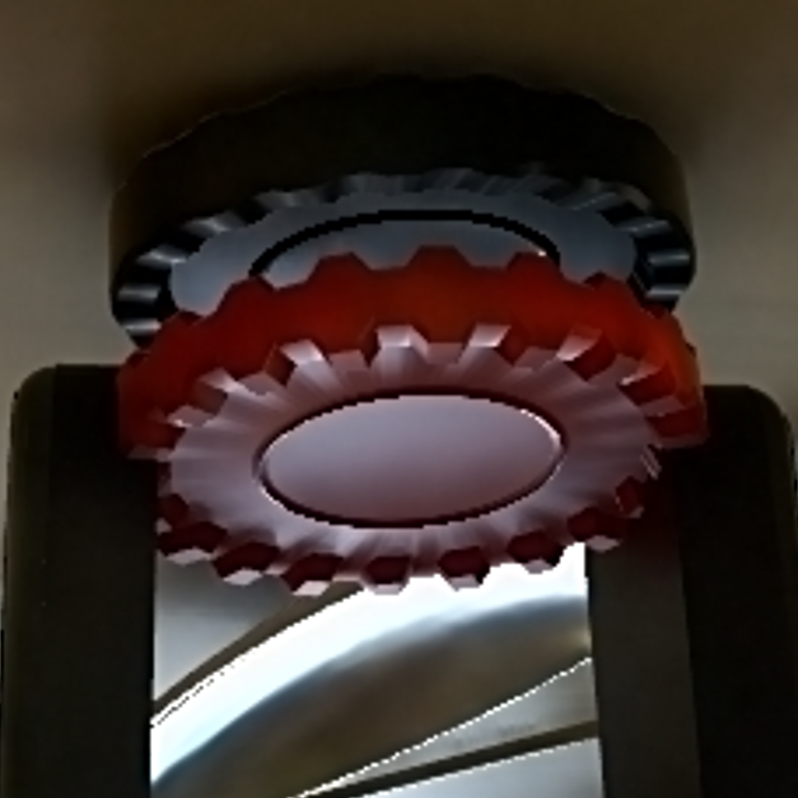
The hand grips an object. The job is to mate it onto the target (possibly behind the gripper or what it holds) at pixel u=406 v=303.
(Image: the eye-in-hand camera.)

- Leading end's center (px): (405, 395)
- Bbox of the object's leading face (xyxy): [109, 241, 695, 517]
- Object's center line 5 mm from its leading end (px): (412, 478)
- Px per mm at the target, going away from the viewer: 7.2
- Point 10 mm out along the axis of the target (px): (419, 477)
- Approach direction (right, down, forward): [-0.08, -0.92, 0.39]
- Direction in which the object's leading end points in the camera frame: [-0.09, -0.87, 0.49]
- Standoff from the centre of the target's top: 0.0047 m
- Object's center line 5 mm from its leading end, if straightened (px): (411, 482)
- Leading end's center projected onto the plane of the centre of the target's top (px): (399, 316)
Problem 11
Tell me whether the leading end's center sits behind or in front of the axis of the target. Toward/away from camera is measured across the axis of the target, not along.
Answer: Behind
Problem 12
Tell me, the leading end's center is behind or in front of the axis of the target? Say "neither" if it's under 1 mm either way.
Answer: Behind
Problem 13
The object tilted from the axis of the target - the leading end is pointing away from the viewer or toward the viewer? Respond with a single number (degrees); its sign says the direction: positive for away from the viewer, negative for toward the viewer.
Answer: +7
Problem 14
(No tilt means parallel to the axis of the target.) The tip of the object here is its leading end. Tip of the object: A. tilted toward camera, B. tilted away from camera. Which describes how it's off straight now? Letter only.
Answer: B
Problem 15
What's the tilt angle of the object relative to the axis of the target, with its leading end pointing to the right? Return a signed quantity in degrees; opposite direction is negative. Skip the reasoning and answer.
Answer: -1
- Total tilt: 7 degrees
